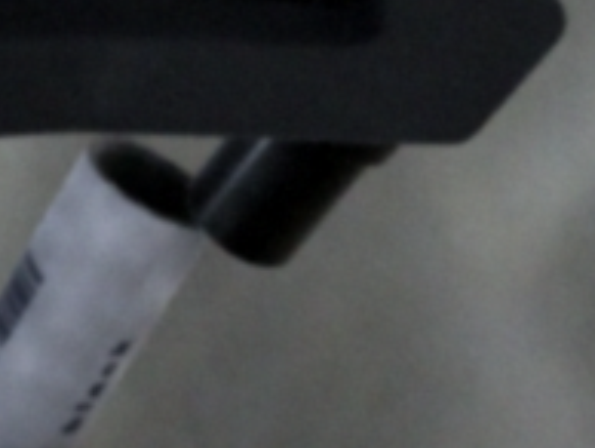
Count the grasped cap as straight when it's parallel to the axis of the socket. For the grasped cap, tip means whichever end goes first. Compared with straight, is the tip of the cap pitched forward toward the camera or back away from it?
The tip is pitched back away from the camera.
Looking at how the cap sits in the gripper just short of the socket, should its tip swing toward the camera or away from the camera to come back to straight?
Its tip should swing 7.1° toward the camera.
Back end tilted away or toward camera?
toward
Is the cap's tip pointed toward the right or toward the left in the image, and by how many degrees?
Toward the left, 4.6°
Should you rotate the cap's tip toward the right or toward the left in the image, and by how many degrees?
Toward the right, 4.6°
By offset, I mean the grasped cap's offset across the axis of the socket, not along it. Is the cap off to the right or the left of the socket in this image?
The right
